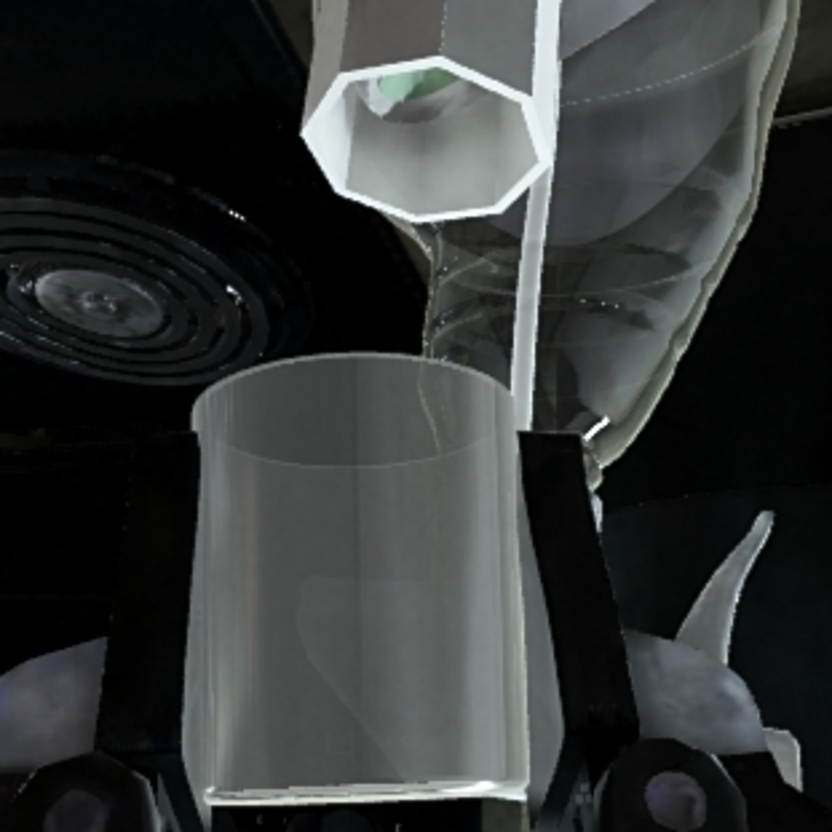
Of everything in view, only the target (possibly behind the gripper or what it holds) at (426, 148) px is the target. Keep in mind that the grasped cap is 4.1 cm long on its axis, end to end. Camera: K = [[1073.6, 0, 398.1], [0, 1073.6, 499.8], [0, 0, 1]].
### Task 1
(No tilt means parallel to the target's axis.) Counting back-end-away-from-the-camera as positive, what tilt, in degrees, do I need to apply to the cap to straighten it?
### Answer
-3.8 degrees

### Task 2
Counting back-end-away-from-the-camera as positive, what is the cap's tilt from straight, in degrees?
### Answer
3.8 degrees

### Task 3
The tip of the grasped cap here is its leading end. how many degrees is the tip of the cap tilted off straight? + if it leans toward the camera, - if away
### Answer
+3.8°

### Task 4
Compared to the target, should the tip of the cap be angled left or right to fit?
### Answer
Right.

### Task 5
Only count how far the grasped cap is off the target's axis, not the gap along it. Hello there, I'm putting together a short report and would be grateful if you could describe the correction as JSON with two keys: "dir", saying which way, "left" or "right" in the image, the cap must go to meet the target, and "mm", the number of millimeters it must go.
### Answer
{"dir": "right", "mm": 5}

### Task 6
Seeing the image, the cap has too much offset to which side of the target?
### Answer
The left

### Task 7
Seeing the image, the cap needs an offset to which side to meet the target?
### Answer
The right

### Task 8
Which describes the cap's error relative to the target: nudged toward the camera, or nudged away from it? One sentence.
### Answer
It's nudged away from the camera.

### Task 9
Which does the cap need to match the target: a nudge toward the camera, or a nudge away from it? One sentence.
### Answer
It needs a nudge toward the camera.
